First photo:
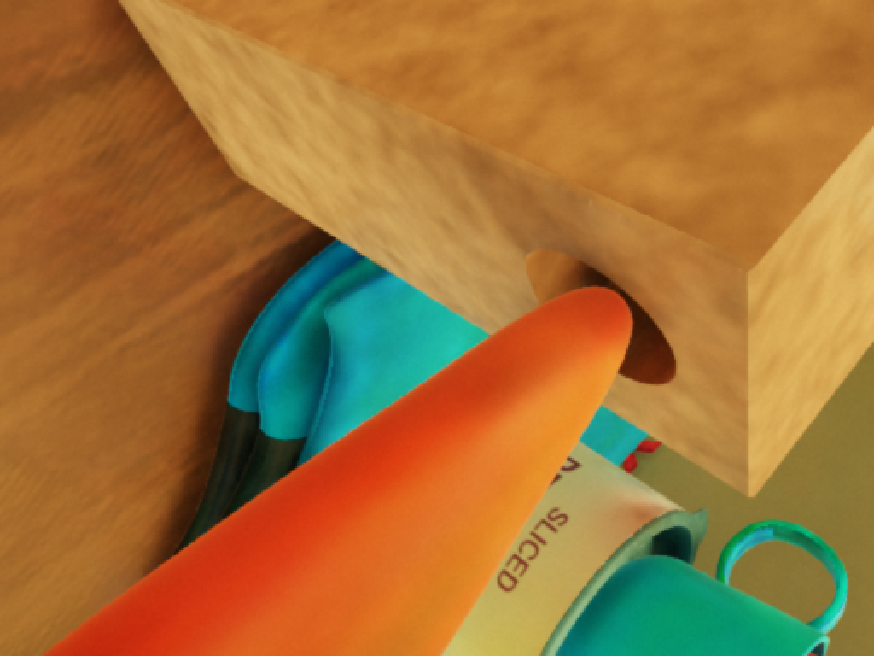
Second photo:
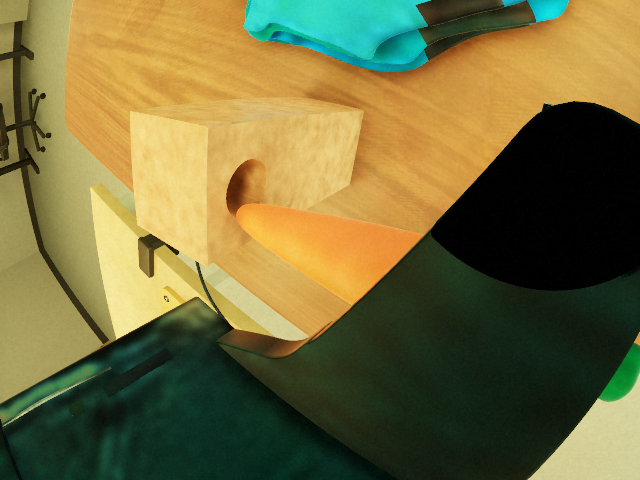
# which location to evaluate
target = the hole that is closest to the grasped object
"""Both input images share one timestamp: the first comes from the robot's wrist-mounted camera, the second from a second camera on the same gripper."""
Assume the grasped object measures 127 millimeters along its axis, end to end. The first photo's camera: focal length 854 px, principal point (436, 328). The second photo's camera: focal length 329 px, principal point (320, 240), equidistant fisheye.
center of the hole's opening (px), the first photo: (596, 319)
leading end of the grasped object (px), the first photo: (619, 298)
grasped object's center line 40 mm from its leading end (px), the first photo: (297, 622)
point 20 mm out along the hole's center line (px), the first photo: (465, 465)
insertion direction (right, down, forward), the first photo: [0.67, -0.70, 0.25]
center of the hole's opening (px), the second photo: (247, 189)
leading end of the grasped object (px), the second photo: (238, 212)
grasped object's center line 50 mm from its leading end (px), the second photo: (396, 277)
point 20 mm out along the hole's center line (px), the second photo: (303, 209)
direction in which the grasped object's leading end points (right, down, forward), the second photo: [-0.88, -0.36, 0.31]
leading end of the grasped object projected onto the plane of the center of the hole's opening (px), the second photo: (238, 212)
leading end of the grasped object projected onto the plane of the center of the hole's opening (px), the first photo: (619, 298)
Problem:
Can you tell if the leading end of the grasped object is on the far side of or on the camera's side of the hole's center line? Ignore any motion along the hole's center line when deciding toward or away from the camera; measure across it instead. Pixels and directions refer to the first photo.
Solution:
camera's side
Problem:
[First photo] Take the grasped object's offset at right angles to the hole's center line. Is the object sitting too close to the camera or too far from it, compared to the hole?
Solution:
Too close
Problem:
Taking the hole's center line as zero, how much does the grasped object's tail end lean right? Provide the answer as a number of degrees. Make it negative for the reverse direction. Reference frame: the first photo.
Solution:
-3
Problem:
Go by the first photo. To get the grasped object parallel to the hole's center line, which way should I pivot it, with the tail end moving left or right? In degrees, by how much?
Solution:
right, 3°
